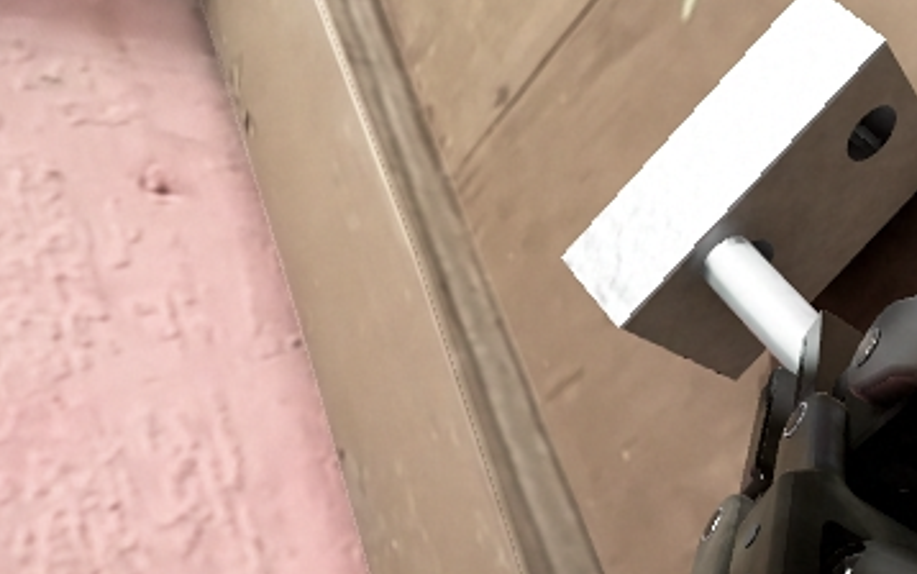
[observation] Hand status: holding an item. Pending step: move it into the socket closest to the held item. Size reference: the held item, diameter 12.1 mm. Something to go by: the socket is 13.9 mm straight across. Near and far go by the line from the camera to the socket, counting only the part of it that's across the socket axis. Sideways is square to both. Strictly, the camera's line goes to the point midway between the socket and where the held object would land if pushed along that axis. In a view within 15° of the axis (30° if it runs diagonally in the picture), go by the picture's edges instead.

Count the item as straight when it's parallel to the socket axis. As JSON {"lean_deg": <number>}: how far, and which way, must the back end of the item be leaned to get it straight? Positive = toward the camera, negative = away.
{"lean_deg": 6}

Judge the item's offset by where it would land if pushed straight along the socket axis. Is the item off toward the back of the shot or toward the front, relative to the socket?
Toward the front
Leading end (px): x=723, y=257
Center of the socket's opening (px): x=748, y=264
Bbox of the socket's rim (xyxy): [723, 239, 774, 289]
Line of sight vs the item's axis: 62 deg

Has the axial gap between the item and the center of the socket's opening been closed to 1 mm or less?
Yes
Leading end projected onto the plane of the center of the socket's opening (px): x=722, y=256
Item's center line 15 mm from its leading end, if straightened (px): x=766, y=302
